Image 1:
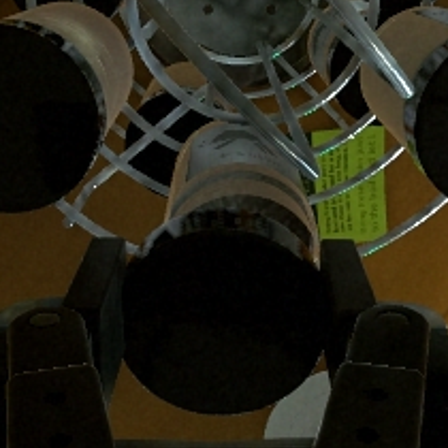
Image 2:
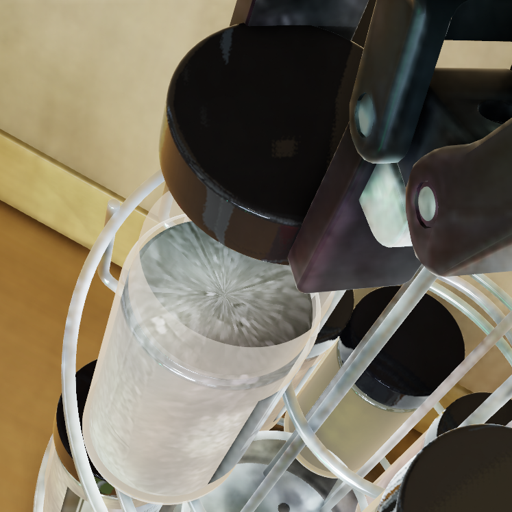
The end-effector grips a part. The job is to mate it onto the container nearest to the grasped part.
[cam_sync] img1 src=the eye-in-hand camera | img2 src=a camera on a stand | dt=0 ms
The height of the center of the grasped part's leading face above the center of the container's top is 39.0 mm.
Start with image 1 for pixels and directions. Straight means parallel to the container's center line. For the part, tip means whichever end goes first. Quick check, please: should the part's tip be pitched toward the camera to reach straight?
No
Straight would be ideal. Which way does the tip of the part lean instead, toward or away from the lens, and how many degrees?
Toward the lens, 4°
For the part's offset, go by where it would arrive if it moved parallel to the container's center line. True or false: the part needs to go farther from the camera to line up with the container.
True
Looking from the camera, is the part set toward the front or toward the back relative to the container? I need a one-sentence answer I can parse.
It is set toward the front.
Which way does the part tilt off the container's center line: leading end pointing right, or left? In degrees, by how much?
right, 1 degree
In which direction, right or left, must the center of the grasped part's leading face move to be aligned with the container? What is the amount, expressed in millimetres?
right, 4.7 mm
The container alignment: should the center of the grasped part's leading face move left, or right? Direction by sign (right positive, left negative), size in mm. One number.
4.7
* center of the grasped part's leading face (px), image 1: (222, 300)
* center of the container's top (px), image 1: (239, 250)
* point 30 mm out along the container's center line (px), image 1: (243, 296)
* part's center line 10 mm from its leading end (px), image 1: (222, 323)
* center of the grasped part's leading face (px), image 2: (283, 160)
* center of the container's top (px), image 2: (224, 293)
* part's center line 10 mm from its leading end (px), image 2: (296, 124)
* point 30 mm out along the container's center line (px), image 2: (261, 212)
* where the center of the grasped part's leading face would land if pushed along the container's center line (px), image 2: (233, 272)
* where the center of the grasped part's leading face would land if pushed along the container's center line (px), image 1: (222, 239)
